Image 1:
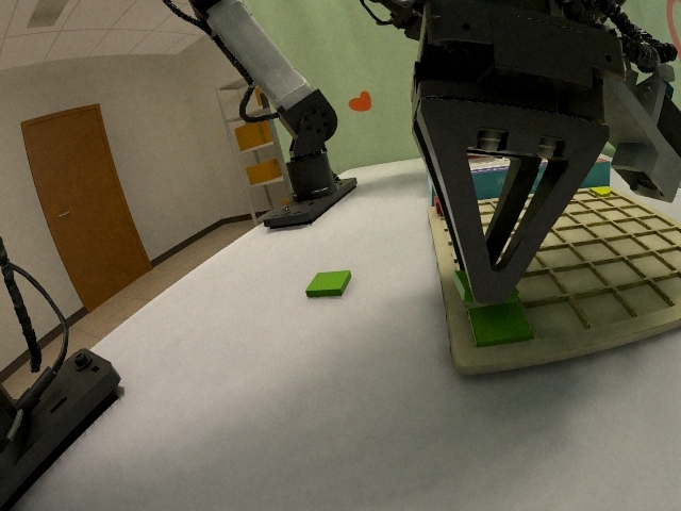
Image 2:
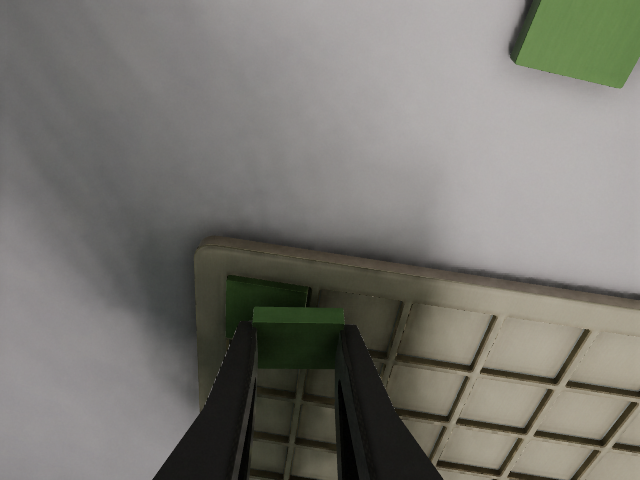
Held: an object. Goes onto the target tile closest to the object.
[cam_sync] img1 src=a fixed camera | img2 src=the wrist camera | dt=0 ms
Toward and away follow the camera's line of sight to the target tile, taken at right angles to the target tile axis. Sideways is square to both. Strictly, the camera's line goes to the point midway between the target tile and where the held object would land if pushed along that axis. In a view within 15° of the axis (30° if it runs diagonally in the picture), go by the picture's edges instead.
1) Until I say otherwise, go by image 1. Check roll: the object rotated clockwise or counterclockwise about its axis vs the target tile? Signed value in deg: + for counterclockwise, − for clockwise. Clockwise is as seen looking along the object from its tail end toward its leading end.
+3
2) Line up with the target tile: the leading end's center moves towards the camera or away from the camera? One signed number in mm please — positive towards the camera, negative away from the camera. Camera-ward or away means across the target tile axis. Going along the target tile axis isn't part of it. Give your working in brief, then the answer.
Image 1: leading end at x=483, y=290, target tile at x=498, y=320
Image 2: leading end at x=297, y=331, target tile at x=264, y=316
Let g be the gap along the axis, d the offset away from image 1's camera, and s the offset to the right in image 1
s ≈ -7.4 mm
In image 1 it looks 13.4 mm out along the axis: 0.79 g + 0.61 d + 0.02 s = 13.4
In image 2 it looks 10.8 mm across the axis (right is positive): 1.0 d - 0.08 s = 10.8
Solving: g = 9.3 mm, d = 10.2 mm
So: +10.2
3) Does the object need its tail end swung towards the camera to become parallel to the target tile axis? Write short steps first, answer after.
Leading end at x=483, y=290
10 mm back along its center line: x=486, y=270
If it were straight, that would be at x=483, y=271
The difference has a component of 2.0 px away from the camera
At about 1.09 px/mm, that's 2.0 / 1.09 = 1.8 mm
Its tail end leans asin(1.8 / 10) = 10° that way, so its leading end points towards the camera
So: yes
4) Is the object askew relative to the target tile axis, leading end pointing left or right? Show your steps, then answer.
Leading end at x=483, y=290
10 mm back along its center line: x=486, y=270
If it were straight, that would be at x=483, y=271
The difference has a component of 3.4 px right
At about 2.17 px/mm, that's 3.4 / 2.17 = 1.6 mm
Its tail end leans asin(1.6 / 10) = 9° that way, so its leading end points left
So: left
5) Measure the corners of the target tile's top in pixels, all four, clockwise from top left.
x=467, y=308, x=517, y=301, x=533, y=334, x=475, y=343
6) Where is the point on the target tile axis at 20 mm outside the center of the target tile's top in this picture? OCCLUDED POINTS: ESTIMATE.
x=500, y=281
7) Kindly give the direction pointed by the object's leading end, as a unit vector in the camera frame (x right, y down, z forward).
[0.01, 0.96, 0.30]
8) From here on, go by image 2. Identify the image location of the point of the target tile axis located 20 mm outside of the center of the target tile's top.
x=250, y=364
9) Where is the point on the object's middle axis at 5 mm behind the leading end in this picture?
x=297, y=346
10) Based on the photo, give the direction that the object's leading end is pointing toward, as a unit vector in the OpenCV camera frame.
[-0.02, -0.72, 0.69]
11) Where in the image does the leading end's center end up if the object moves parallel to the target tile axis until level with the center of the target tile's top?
x=301, y=311
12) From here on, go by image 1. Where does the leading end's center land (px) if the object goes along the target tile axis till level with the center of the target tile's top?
x=483, y=307
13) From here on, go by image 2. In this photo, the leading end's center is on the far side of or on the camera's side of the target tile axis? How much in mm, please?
6.0 mm to the camera's side
